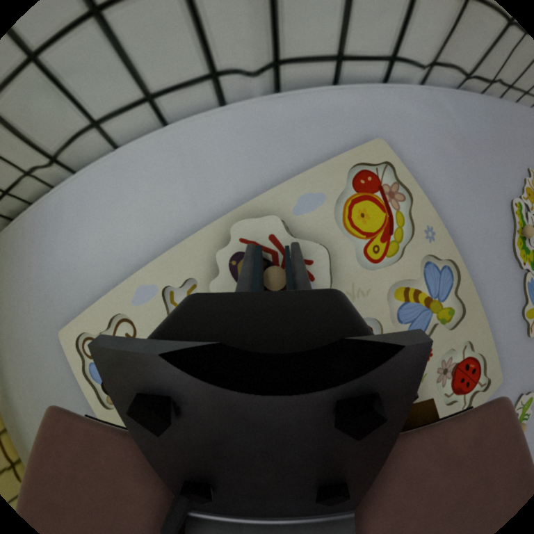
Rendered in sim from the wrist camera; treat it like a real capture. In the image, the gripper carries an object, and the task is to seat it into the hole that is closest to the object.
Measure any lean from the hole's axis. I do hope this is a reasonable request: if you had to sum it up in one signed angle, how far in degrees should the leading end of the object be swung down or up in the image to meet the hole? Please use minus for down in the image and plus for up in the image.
-7.9°
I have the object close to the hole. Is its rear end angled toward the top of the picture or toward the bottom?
Bottom
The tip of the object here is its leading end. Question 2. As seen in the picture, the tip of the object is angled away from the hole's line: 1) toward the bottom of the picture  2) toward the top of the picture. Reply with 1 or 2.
2
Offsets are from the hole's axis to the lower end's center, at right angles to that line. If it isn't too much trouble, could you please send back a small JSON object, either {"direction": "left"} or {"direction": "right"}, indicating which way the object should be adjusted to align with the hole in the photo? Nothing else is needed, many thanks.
{"direction": "right"}
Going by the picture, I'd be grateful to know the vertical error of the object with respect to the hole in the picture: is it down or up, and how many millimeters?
Down, 2 mm
